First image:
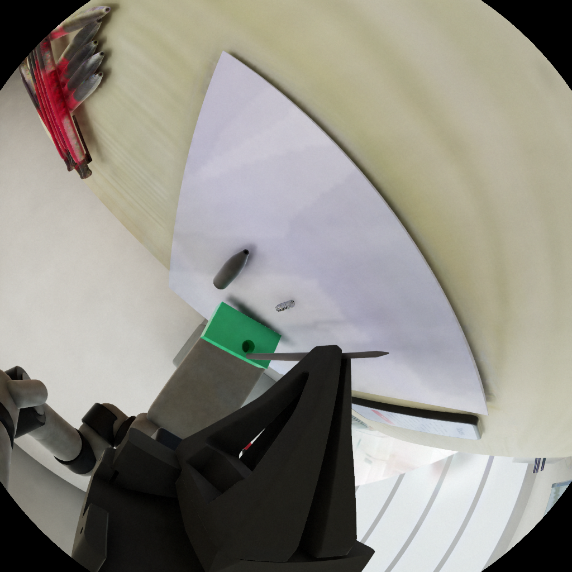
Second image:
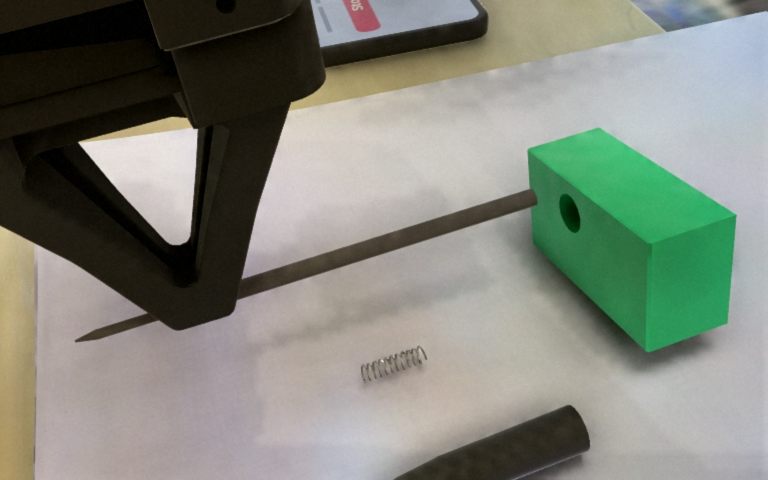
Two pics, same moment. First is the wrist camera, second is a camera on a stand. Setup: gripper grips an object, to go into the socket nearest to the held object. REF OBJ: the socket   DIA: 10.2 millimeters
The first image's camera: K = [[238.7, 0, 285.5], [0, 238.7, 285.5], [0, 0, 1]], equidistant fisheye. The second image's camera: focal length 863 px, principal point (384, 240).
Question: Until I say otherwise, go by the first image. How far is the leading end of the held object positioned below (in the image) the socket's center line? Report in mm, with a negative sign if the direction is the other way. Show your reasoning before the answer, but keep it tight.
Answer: Leading end at (248, 355), socket at (248, 346)
Gap along the axis ≈ 9.4 mm
Pushed straight in, it lands at (244, 355)
Its miss has a component of 9.2 px down in the image
Scale that way ≈ 1.32 px/mm
Offset = 9.2 / 1.32 = 7.0 mm
=> 7.0
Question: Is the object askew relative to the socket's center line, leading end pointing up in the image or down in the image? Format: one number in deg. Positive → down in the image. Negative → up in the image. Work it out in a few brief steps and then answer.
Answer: Leading end at (248, 355)
50 mm back along its center line: (287, 356)
If it were straight, that would be at (279, 358)
The difference has a component of 1.5 px up in the image
At about 1.87 px/mm, that's 1.5 / 1.87 = 0.8 mm
Its tail end leans asin(0.8 / 50) = 1° that way, so its leading end points down in the image
=> 1
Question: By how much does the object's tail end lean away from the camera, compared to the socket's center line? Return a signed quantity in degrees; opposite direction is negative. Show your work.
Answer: If it were straight, the object would be seen about 19° from end-on
It's seen about 24° from end-on
Its tail end leans 24 - 19 = 5° farther from the camera, so its leading end points closer to the camera
=> 5
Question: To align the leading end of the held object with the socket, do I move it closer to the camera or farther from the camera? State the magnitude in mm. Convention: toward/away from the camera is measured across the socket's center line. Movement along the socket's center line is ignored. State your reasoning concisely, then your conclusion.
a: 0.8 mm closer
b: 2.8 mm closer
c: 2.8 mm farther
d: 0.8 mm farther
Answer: The first image: leading end at (248, 355), socket at (248, 346)
The second image: leading end at (533, 197), socket at (569, 213)
Let g be the gap along the axis, d the offset away from the first image's camera, and s the offset downward in the first image
s ≈ 7.0 mm
In the first image it looks -0.1 mm out along the axis: 0.32 g + 0.95 d - 0.06 s = -0.1
In the second image it looks 6.9 mm out along the axis: 0.91 g + 0.41 d - 0.07 s = 6.9
Solving: g = 9.4 mm, d = -2.8 mm
=> c
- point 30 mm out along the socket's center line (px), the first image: (263, 346)
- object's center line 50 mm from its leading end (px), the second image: (336, 259)
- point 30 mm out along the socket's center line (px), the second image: (459, 248)
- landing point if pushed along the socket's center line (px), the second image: (568, 186)
